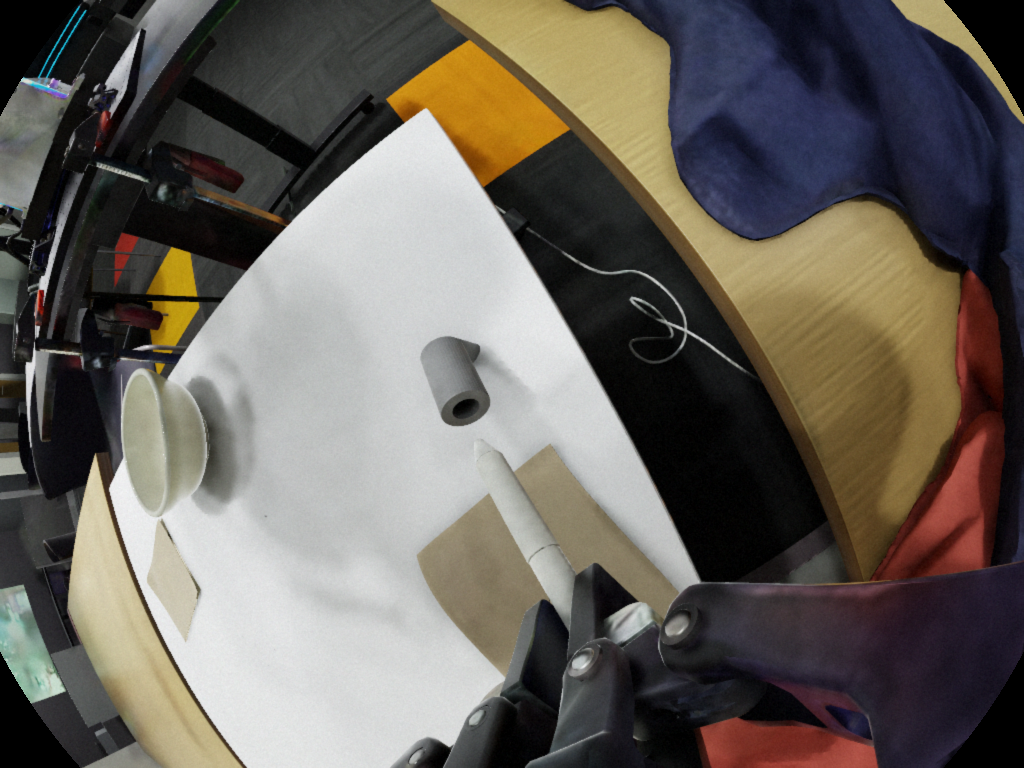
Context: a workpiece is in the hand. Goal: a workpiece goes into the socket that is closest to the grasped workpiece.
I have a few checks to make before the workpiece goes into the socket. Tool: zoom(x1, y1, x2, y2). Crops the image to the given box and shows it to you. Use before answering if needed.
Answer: zoom(390, 380, 600, 590)
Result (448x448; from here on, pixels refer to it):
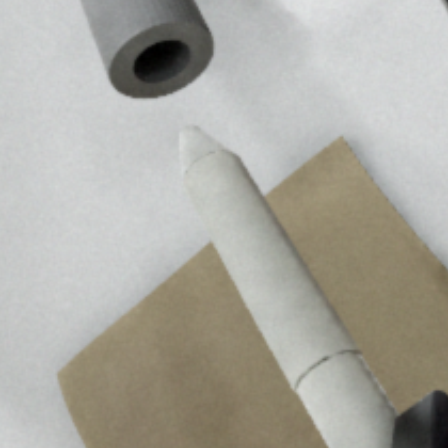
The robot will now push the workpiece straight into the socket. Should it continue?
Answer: No. Swing the workpiece's tail end 4° left and 9° away from the camera, pivoting on its leading end. Move the workpiece 0.7 mm right and 8.7 mm away from the camera. Then guide it straight in.
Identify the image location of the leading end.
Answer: [188, 130]
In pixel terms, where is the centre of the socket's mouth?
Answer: [162, 61]
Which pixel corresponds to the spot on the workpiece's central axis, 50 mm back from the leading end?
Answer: [322, 362]
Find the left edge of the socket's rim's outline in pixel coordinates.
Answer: [134, 74]
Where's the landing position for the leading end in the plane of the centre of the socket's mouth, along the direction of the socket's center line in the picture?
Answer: [147, 37]
